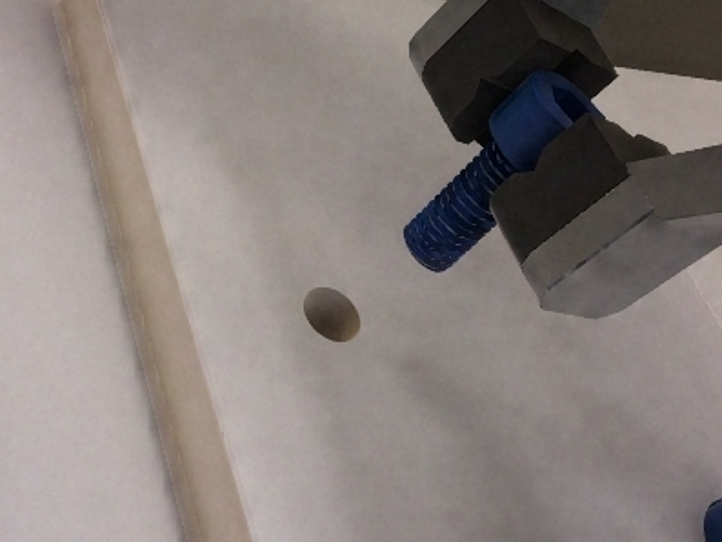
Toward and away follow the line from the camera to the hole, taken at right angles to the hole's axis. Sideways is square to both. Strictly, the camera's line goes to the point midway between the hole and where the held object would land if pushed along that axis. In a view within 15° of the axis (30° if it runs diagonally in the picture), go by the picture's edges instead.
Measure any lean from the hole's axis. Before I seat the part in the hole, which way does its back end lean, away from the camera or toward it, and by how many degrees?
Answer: Away from the camera, by 9 degrees.
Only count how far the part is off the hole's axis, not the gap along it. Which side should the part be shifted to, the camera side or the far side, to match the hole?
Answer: The camera side, 6 mm.
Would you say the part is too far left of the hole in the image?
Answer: No
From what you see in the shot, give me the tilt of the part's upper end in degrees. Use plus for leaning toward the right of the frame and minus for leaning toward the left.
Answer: 4°
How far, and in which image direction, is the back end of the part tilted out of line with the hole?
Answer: 4° to the right
